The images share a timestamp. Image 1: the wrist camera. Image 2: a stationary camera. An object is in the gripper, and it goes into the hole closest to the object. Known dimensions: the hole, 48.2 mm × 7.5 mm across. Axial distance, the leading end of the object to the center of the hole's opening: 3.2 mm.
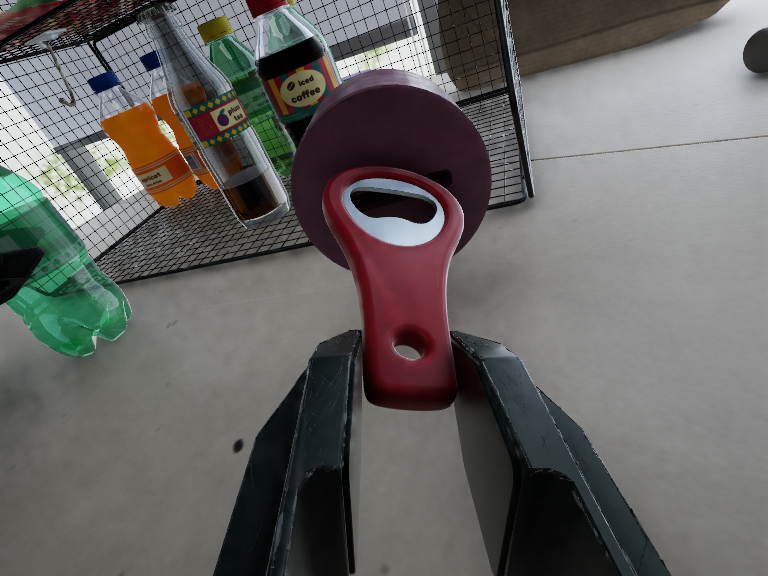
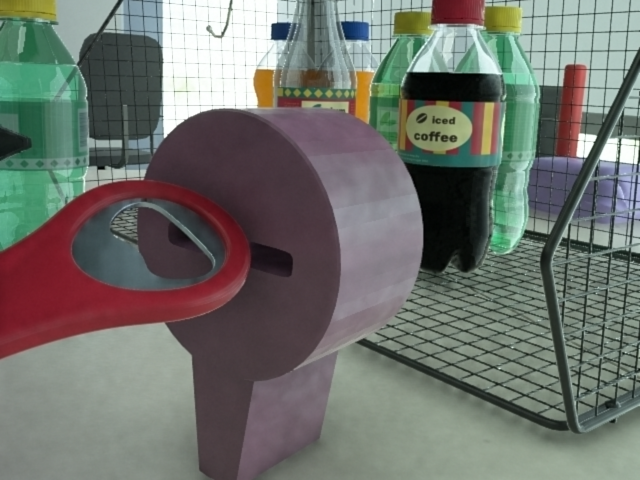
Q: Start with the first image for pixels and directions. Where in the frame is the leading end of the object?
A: (390, 171)
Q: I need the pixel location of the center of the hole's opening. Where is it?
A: (391, 194)
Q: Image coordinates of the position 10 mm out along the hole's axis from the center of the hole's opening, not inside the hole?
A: (392, 204)
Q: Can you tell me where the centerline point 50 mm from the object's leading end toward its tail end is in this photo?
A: (398, 258)
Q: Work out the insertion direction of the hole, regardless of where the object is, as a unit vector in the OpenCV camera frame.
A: [-0.03, -0.55, 0.83]
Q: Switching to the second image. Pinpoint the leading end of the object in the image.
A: (226, 216)
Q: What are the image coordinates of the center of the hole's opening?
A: (226, 247)
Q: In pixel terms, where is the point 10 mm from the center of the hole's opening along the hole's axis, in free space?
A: (201, 253)
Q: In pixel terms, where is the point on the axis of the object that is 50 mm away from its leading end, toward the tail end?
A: (67, 280)
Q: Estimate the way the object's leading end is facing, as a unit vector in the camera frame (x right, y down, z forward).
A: [0.63, -0.31, 0.71]
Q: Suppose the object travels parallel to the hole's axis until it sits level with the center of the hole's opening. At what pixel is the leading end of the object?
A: (234, 215)
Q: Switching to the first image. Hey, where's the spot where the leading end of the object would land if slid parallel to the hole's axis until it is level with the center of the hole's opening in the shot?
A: (390, 168)
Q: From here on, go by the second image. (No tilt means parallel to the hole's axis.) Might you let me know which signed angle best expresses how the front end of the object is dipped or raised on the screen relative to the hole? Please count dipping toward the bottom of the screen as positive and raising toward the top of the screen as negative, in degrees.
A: -9°
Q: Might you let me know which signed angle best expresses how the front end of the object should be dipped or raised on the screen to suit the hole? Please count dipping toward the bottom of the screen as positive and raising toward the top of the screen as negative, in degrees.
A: +9°
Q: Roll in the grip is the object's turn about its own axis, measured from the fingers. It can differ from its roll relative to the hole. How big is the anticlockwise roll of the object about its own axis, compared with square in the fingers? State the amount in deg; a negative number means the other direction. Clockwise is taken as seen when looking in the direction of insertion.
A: -11
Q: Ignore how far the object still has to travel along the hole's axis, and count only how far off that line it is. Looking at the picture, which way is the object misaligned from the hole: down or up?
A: Up
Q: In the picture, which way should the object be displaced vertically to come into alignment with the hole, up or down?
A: Down
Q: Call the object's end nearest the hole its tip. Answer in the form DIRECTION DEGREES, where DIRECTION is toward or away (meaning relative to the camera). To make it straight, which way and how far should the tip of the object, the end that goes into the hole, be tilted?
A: away 6
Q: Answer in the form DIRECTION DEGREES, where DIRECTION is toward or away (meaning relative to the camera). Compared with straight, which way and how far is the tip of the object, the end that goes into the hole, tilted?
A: toward 6
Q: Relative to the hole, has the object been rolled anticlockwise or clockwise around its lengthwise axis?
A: Clockwise
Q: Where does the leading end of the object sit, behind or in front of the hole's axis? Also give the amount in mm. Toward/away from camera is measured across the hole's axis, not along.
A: In front, 5 mm
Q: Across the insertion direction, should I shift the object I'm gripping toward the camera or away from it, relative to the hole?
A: I should shift it away from the camera.
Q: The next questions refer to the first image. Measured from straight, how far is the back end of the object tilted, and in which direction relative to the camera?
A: 11°, away from the camera
